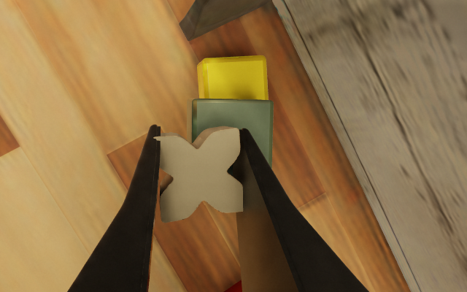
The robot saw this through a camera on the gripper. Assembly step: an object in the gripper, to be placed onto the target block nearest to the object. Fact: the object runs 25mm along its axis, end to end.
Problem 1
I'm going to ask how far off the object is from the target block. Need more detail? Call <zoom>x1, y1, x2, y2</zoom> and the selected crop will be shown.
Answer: <zoom>90, 10, 360, 280</zoom>
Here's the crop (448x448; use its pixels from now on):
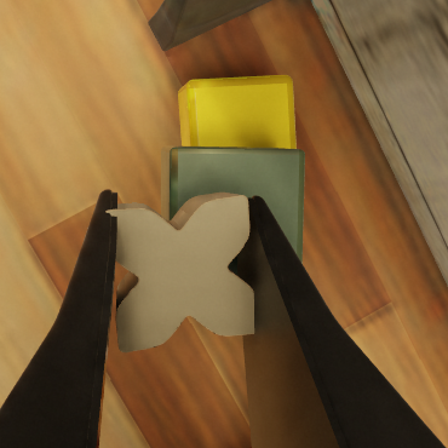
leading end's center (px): (173, 257)
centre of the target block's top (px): (238, 216)
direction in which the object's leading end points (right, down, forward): [-0.17, -0.07, 0.98]
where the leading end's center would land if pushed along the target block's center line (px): (171, 253)
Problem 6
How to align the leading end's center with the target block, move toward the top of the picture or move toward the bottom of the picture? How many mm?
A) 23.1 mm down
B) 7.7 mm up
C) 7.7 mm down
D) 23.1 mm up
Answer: B
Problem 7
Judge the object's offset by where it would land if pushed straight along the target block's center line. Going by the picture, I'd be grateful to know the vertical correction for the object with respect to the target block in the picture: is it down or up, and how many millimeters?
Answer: Up, 7.7 mm
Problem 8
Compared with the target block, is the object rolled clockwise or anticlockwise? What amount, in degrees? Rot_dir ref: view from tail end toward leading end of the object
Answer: anticlockwise, 7°
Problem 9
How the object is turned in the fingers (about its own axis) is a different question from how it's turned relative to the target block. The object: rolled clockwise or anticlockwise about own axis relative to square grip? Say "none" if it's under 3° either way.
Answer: anticlockwise
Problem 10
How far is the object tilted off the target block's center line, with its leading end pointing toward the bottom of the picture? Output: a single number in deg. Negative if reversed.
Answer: 3
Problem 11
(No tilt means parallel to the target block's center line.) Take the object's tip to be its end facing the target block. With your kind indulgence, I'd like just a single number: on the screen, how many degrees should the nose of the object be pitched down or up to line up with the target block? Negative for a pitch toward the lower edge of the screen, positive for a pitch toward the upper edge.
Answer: +3°
